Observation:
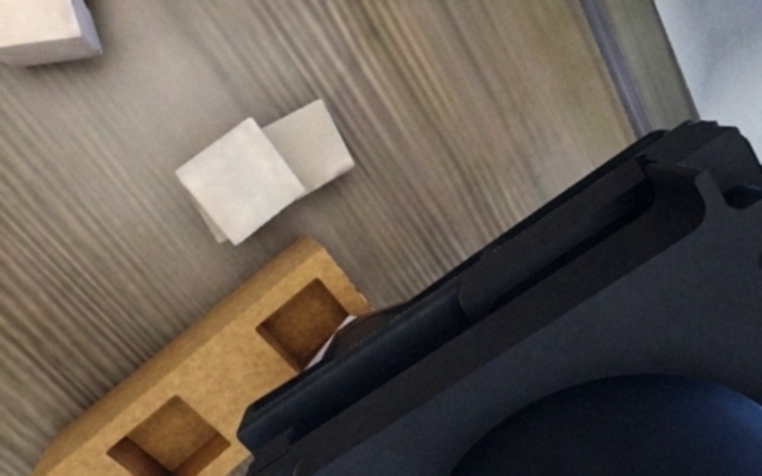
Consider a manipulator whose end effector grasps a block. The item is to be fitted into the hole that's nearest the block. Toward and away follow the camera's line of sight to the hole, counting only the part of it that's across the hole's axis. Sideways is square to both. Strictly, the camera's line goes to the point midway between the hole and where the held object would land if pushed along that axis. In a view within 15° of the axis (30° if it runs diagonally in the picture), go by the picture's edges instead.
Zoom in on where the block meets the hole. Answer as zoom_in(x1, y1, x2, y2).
zoom_in(160, 186, 450, 476)
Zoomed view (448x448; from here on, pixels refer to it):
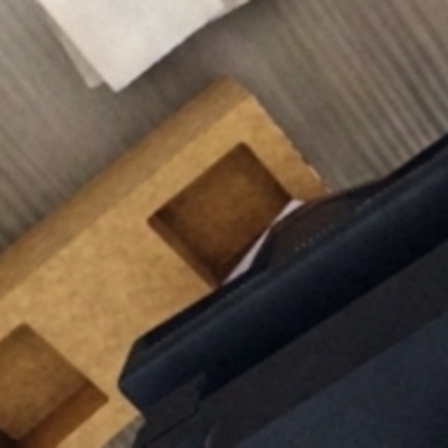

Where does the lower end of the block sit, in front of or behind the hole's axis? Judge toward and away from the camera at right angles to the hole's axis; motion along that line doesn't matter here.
behind

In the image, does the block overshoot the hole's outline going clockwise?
No.

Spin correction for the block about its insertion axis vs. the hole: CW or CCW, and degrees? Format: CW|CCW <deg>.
CW 5.1

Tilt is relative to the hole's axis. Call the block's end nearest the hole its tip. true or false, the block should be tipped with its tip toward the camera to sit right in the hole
true

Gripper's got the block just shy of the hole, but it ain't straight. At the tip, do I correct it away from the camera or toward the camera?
Toward
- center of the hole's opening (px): (232, 221)
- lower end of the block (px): (295, 281)
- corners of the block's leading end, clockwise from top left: (293, 197), (369, 270), (298, 367), (214, 293)
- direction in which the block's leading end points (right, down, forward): [-0.45, 0.07, 0.89]
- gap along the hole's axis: 8.4 mm
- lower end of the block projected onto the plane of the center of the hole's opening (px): (287, 268)
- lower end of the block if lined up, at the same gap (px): (239, 233)
